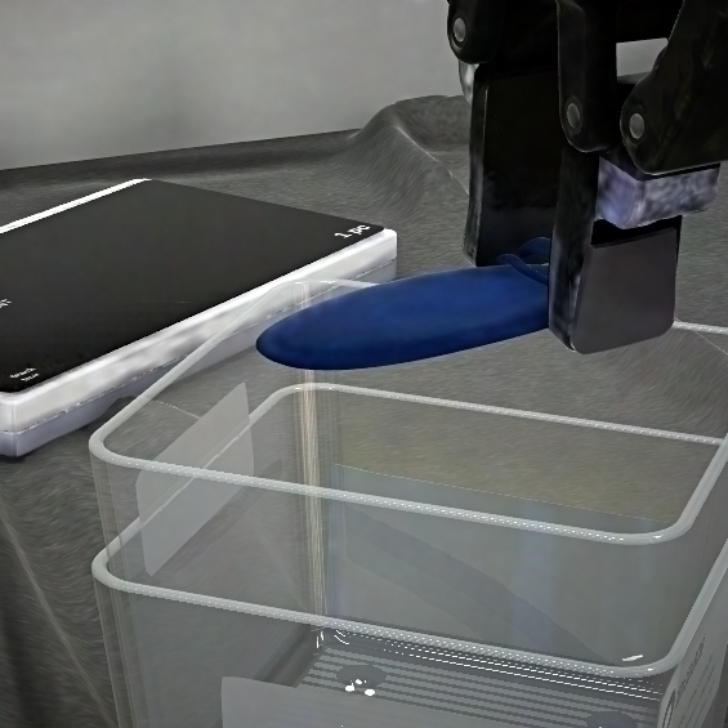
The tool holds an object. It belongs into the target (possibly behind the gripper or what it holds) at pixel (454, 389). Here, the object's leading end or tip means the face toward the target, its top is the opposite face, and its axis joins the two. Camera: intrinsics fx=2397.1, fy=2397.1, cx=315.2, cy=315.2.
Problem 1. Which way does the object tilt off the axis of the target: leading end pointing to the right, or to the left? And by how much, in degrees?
3° right

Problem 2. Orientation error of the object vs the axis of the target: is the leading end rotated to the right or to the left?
right

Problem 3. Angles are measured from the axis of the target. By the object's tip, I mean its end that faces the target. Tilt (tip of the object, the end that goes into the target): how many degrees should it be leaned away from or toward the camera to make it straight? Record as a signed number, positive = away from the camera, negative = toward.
-10°

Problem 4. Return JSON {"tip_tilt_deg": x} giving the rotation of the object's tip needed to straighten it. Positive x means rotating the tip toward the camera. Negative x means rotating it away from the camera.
{"tip_tilt_deg": 10}

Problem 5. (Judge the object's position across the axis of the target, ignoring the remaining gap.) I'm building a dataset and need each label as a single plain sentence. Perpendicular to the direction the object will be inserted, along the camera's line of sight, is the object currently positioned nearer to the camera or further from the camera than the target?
It is positioned further from the camera.

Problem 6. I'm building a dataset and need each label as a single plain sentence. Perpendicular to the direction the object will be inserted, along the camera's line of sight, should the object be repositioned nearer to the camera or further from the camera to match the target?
It should be repositioned nearer to the camera.
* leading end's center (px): (435, 315)

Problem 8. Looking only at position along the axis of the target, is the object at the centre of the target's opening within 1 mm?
no
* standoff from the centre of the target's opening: 10.1 mm
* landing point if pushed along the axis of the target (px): (433, 368)
